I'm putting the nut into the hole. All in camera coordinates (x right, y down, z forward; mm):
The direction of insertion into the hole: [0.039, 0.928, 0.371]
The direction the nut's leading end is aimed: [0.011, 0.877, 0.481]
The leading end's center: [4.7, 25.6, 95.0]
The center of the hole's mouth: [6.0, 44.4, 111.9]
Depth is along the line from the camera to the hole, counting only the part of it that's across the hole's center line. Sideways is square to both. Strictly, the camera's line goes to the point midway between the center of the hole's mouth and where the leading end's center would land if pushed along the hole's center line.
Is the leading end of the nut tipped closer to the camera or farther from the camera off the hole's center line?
Farther
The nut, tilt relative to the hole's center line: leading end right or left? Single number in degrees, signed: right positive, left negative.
-1.8
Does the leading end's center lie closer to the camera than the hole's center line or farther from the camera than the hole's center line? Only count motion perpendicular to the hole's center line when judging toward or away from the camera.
Closer
